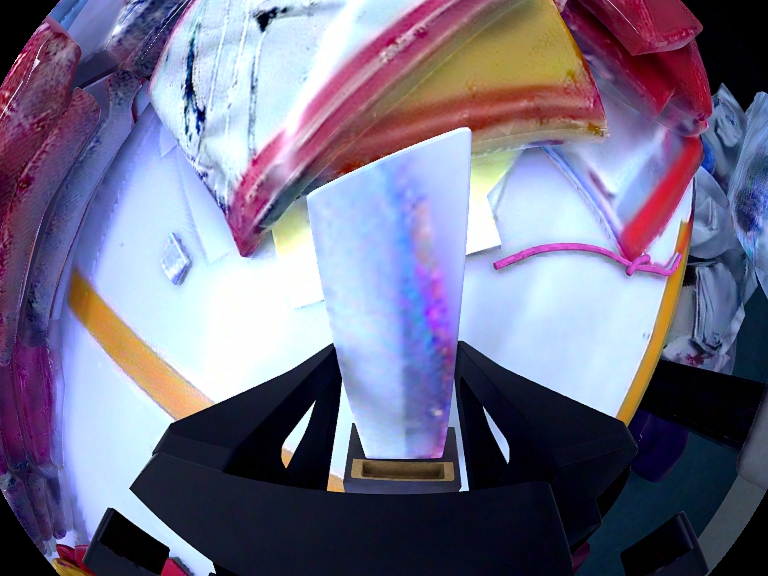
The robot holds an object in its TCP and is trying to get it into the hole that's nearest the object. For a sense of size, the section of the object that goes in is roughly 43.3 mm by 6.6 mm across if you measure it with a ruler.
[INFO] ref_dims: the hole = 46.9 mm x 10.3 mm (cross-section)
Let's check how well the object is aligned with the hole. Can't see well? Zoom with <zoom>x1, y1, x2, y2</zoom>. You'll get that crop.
<zoom>220, 126, 670, 576</zoom>
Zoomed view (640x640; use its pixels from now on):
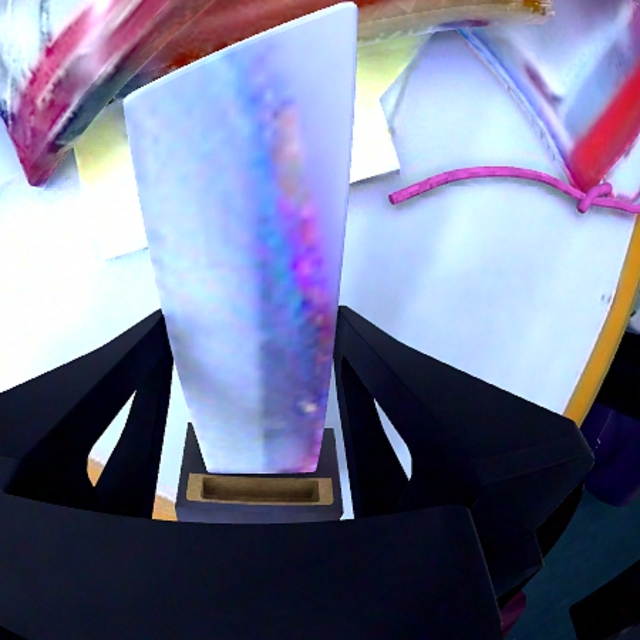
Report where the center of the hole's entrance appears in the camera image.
[260, 491]
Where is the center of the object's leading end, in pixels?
[261, 467]
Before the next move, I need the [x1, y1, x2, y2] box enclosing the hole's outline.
[200, 476, 319, 502]
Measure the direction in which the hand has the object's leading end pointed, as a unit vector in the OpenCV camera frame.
[0.05, 0.88, 0.48]
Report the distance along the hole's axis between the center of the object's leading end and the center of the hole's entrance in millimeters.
8.3 mm
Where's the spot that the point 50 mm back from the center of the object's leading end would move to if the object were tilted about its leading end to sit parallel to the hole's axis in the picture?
[274, 389]
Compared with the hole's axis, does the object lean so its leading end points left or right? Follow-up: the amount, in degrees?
right, 4°
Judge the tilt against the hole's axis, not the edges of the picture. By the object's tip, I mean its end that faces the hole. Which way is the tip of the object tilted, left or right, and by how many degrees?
Right, 4 degrees
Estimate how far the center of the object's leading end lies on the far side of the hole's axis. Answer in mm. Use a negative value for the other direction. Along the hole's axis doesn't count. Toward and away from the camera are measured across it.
+6.7
